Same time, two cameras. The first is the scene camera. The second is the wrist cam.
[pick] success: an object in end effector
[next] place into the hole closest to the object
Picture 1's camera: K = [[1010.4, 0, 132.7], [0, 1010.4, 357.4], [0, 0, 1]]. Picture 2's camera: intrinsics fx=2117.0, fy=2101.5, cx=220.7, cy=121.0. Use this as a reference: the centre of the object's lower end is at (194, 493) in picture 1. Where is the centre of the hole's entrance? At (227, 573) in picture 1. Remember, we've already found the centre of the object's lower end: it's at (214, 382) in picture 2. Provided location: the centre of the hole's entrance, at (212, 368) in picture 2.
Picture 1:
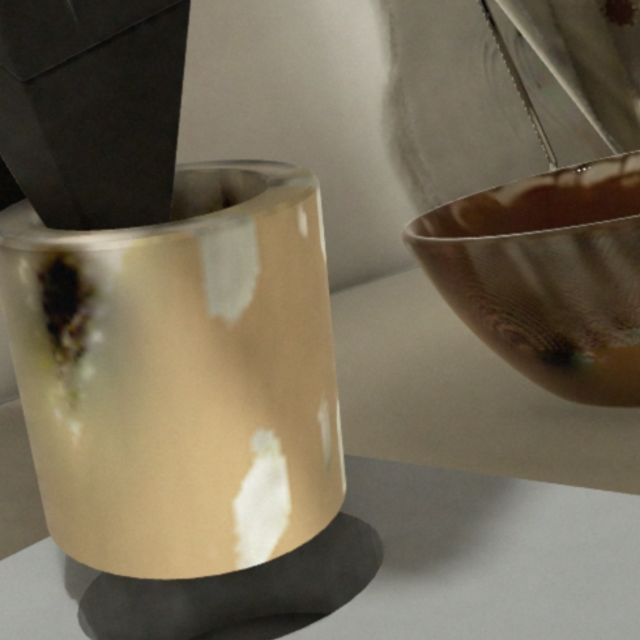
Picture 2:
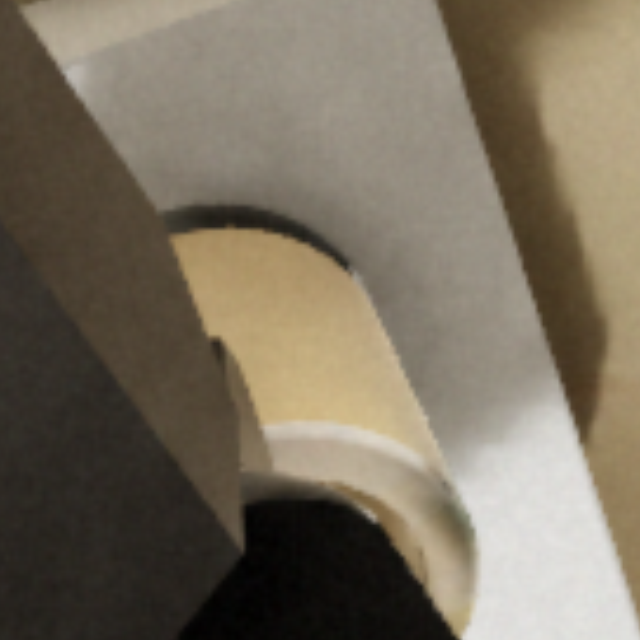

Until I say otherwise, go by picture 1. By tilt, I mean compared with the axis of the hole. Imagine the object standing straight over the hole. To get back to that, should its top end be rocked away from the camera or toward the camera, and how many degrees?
Away from the camera, 9 degrees.
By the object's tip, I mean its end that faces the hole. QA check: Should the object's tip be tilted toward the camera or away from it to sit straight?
The tip should be tilted 9° toward the camera.
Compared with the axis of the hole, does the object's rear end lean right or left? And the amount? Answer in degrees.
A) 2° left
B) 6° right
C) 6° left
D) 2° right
B
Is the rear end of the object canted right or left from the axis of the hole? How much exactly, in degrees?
Right, 6°
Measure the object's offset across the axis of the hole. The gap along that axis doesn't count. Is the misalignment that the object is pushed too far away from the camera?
Yes
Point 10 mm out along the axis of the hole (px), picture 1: (209, 504)
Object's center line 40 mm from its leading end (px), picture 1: (150, 199)
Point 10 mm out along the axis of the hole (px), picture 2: (221, 400)
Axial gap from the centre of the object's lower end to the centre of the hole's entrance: 11.1 mm
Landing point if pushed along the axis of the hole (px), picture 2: (204, 347)
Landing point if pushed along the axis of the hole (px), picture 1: (214, 568)
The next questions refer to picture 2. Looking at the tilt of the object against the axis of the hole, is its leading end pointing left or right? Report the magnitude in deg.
Left, 1°
